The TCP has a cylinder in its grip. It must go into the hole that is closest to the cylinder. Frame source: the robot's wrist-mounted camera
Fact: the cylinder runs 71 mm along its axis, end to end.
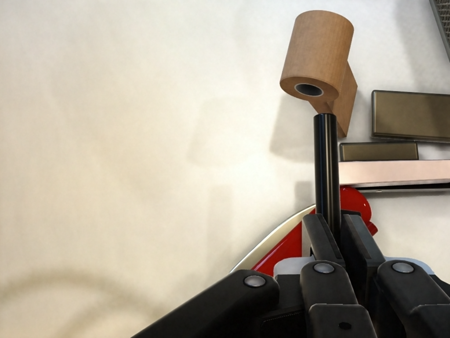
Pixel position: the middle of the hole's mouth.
(308, 90)
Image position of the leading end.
(324, 116)
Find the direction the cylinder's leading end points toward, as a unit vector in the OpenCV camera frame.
[0.02, -0.97, 0.23]
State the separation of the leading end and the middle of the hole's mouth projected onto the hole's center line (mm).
10.6 mm
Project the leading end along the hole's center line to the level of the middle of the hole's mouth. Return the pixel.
(330, 90)
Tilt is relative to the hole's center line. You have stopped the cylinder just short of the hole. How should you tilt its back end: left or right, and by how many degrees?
Left, 13.9°
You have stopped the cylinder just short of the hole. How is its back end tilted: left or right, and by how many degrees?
Right, 13.9°
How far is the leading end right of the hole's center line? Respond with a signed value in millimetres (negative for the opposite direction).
+8.1
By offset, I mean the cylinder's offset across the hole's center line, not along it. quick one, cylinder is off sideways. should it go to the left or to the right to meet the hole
to the left
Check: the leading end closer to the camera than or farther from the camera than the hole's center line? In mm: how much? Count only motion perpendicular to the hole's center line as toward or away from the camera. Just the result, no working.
Closer, 3.5 mm
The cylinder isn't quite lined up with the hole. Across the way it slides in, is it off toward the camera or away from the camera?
toward
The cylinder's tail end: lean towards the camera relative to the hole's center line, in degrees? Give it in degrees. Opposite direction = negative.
+0.5
